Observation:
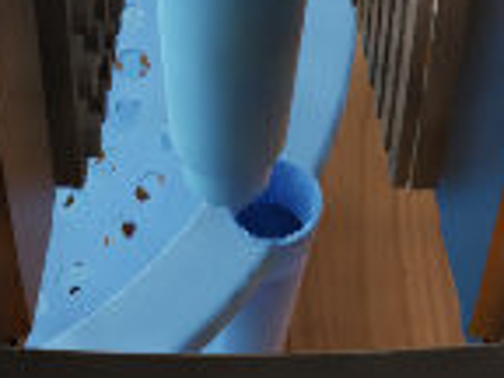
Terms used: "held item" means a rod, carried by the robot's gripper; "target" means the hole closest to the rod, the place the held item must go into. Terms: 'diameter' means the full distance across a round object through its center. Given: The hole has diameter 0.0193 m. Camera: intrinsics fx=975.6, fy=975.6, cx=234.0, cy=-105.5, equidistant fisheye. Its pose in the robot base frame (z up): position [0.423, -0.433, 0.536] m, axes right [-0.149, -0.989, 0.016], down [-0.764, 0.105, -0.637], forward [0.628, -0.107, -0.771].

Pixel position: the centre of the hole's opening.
(272, 199)

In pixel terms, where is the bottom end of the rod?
(227, 168)

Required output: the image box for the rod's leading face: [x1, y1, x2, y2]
[183, 130, 271, 209]

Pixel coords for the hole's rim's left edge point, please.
(228, 195)

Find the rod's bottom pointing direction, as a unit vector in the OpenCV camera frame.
[-0.02, 0.64, 0.77]

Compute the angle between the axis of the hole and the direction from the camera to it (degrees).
22 degrees

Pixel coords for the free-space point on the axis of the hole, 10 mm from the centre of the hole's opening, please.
(274, 182)

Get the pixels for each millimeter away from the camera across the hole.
4.1

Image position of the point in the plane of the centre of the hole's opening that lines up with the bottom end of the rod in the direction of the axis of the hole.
(226, 220)

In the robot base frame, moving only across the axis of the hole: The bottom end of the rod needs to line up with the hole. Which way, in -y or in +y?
-y

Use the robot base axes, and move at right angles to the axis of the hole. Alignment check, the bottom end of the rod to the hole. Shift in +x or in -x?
+x

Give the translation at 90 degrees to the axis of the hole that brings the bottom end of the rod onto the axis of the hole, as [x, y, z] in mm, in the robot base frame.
[3.6, -10.9, 0.0]

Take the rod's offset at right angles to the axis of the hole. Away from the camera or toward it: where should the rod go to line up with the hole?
Away from it

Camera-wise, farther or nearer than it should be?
Nearer

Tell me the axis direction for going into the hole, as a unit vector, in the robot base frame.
[0.00, 0.00, -1.00]
